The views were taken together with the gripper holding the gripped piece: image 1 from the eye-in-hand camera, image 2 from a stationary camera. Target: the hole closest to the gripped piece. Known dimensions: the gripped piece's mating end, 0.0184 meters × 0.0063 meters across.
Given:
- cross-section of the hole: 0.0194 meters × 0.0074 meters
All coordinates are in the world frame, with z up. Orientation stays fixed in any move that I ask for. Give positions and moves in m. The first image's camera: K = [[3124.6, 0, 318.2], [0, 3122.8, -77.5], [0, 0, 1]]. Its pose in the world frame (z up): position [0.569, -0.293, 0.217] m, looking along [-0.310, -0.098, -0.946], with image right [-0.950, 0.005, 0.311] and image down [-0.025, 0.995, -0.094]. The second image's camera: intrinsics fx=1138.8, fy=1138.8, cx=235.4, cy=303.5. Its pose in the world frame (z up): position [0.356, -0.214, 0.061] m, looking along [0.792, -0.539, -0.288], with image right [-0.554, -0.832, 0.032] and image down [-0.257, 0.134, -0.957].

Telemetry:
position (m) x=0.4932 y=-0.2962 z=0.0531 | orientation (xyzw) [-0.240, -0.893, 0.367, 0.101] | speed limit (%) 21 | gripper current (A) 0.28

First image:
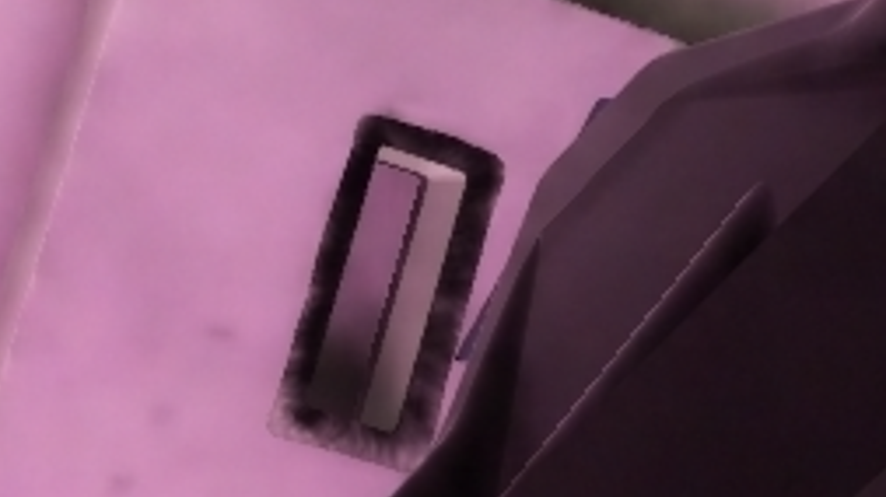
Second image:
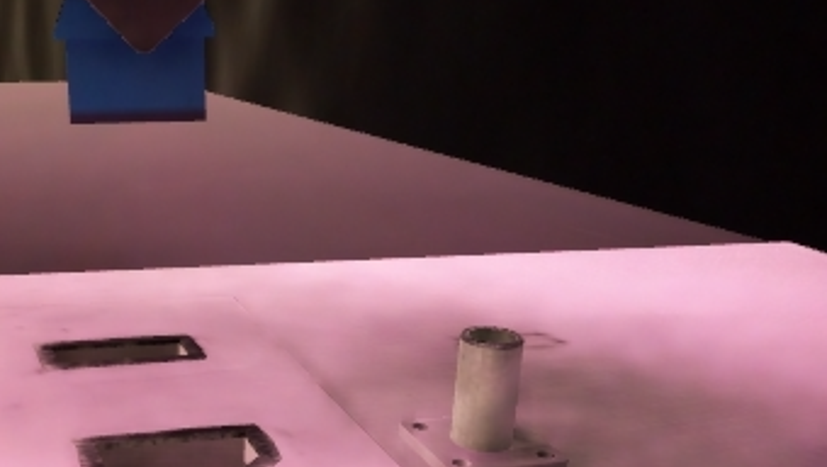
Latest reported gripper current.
0.28 A
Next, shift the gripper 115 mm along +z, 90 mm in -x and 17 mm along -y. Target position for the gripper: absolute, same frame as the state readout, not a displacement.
x=0.4032 y=-0.3132 z=0.1681
